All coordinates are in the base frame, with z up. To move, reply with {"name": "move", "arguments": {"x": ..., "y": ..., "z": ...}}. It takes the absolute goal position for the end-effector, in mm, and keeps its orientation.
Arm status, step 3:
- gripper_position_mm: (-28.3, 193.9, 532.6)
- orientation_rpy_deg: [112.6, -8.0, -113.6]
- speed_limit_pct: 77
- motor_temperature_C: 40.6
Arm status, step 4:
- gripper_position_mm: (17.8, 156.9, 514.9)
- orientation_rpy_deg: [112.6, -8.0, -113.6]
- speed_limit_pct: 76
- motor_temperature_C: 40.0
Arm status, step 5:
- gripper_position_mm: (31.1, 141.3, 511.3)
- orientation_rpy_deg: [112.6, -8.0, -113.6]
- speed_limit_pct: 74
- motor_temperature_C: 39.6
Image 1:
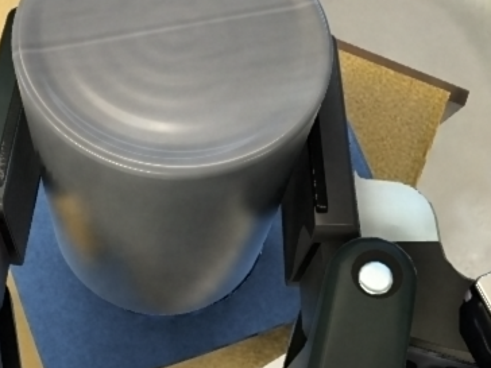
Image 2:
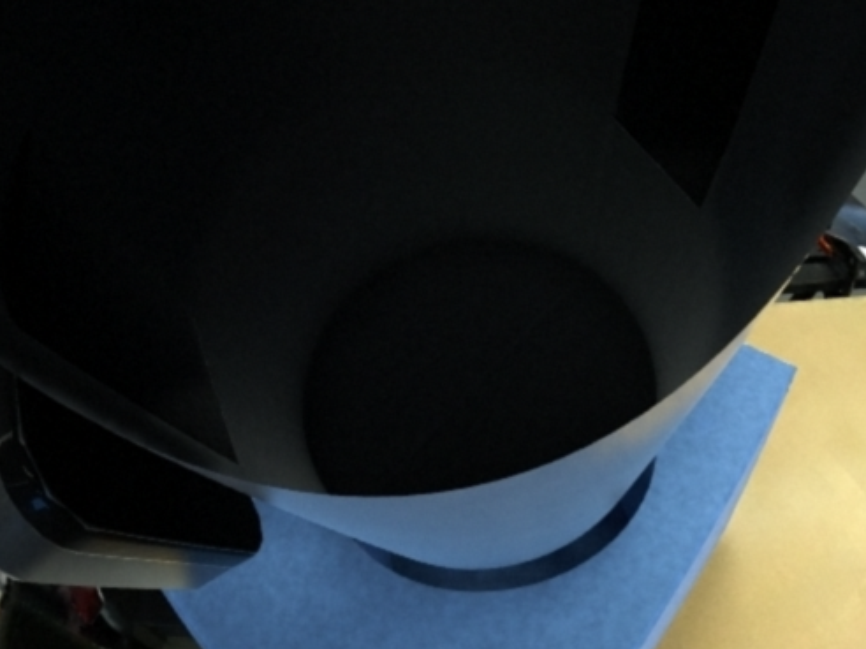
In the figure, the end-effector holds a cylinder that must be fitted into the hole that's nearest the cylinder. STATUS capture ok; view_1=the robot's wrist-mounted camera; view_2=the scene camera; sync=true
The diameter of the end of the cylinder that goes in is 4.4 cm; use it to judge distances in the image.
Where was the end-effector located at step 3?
(-28.3, 193.9, 532.6)
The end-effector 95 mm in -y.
{"name": "move", "arguments": {"x": 31.1, "y": 46.3, "z": 511.3}}
